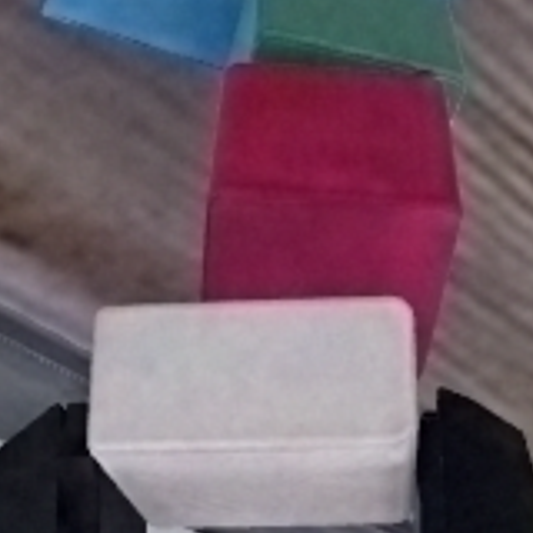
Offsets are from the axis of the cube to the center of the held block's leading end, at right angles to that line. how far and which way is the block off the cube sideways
6.5 mm left

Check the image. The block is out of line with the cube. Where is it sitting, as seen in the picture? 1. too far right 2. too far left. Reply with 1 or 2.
2

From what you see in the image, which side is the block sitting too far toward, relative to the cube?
The left

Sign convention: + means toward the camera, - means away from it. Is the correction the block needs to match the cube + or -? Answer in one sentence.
The correction is -.

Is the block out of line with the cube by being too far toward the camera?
Yes

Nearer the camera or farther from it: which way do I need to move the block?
Farther from it.

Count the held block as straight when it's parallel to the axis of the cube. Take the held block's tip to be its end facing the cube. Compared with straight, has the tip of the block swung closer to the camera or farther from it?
closer

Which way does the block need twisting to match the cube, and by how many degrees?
Clockwise, 10°

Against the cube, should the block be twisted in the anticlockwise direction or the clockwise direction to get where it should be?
clockwise
